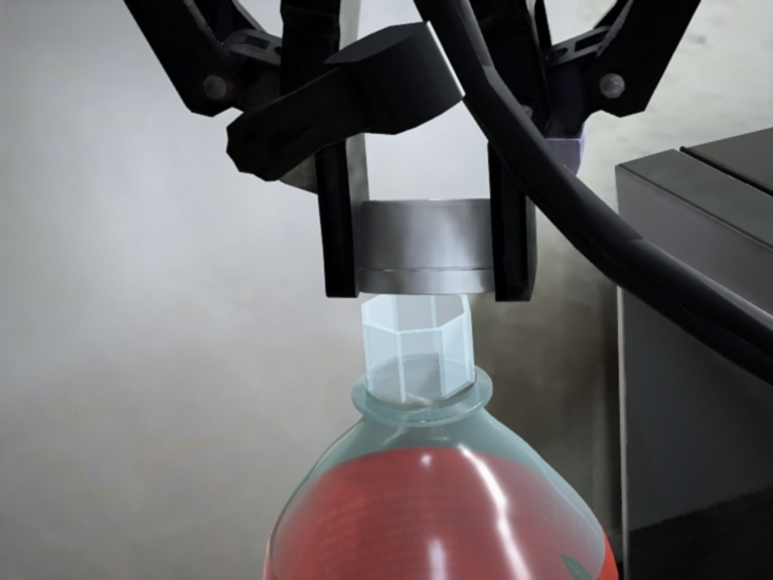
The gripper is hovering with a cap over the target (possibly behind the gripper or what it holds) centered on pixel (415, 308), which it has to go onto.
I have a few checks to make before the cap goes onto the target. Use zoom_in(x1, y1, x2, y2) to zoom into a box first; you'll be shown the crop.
zoom_in(300, 140, 580, 420)
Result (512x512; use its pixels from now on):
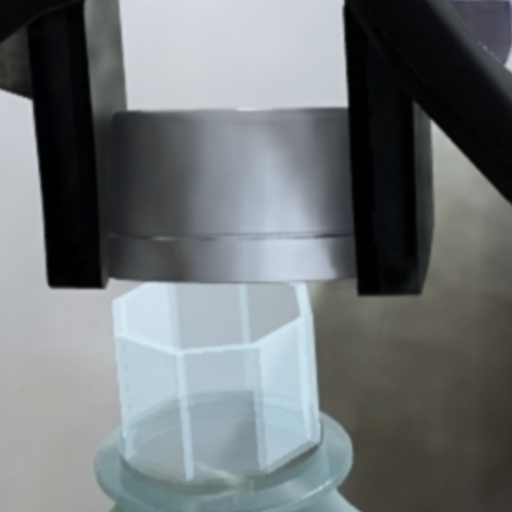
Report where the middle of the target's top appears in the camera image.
[212, 308]
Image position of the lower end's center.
[236, 275]
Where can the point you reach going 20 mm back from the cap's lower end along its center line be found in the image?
[235, 109]
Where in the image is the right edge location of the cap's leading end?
[366, 274]
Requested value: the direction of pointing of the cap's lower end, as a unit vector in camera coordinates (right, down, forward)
[0.01, 1.00, 0.06]
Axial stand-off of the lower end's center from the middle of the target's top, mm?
6 mm
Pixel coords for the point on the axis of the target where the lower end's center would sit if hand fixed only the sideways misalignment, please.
[208, 265]
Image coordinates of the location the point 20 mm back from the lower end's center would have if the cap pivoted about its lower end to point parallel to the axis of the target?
[226, 121]
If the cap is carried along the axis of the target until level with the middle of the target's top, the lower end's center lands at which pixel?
[240, 319]
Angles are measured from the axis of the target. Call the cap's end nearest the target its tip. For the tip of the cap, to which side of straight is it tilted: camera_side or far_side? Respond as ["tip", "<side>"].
["tip", "camera_side"]
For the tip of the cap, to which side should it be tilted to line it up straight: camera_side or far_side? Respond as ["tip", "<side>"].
["tip", "far_side"]
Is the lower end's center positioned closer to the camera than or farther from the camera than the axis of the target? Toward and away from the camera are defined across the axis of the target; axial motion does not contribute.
Closer
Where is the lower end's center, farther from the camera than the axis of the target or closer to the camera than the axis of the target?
Closer
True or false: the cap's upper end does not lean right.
false
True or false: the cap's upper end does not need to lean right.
true
